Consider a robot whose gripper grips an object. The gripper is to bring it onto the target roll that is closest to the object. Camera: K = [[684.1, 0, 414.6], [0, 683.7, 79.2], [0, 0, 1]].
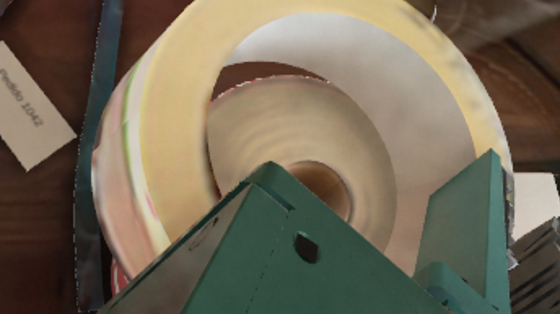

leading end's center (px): (288, 177)
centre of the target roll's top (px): (313, 198)
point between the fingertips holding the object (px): (499, 212)
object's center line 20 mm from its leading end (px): (321, 160)
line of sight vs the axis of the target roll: 27.8°
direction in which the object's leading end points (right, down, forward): [-0.61, 0.35, 0.71]
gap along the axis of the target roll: 16.3 mm
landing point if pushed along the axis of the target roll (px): (270, 193)

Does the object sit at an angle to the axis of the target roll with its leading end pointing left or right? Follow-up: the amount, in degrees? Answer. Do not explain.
8.8° left

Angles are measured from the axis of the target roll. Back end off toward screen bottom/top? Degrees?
Toward screen bottom, 2.7°

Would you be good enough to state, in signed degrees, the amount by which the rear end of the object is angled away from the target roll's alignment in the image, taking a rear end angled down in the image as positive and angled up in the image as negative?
+2.7°

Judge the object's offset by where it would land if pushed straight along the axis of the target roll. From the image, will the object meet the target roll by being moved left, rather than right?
No

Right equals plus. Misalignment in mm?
-14.7 mm
